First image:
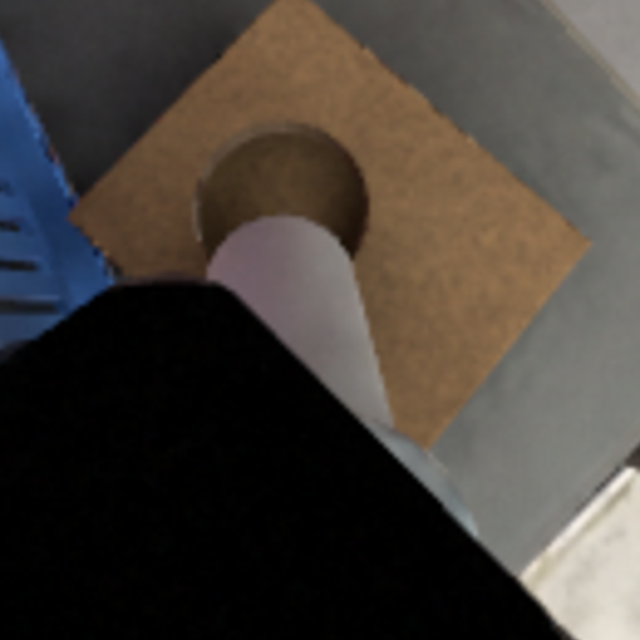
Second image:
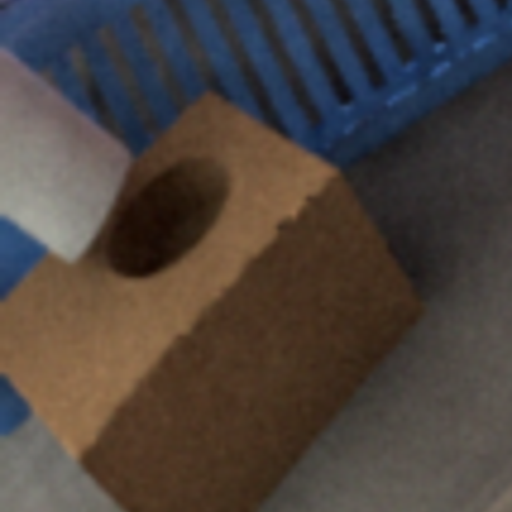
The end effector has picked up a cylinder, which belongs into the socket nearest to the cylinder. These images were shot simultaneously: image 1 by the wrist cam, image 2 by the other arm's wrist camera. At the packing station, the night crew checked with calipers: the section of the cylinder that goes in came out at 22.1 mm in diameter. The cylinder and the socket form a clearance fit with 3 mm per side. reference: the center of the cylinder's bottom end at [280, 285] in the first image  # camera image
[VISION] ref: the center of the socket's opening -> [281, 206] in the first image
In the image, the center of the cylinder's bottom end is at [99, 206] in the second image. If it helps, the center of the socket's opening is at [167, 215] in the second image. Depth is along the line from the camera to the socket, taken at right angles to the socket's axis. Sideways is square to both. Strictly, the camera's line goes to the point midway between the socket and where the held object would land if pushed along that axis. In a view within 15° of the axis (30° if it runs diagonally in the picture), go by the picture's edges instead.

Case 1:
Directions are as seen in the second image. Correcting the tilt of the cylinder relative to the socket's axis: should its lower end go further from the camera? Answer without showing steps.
Yes
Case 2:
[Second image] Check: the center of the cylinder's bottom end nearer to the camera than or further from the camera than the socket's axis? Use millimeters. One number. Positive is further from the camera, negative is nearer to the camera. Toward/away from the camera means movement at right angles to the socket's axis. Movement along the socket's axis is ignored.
8.1
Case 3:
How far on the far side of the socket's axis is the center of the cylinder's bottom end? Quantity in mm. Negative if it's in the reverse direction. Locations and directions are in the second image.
8.1
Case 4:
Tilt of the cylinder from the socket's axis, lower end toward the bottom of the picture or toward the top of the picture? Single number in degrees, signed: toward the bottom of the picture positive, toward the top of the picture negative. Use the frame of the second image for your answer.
-19
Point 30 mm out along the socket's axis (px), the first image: [280, 178]
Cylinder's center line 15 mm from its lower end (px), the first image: [282, 328]
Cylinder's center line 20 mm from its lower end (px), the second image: [12, 140]
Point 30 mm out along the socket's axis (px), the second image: [80, 80]
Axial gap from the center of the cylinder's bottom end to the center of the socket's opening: 6.0 mm
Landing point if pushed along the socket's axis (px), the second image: [117, 232]
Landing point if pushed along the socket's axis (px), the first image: [280, 286]
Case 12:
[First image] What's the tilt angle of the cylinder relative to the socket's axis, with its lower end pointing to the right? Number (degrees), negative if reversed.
-2
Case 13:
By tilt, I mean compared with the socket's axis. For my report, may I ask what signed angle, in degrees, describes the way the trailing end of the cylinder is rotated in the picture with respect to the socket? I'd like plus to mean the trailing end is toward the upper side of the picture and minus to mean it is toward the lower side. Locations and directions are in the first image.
-24°
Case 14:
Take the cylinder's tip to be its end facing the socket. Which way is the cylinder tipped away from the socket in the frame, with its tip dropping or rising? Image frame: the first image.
rising
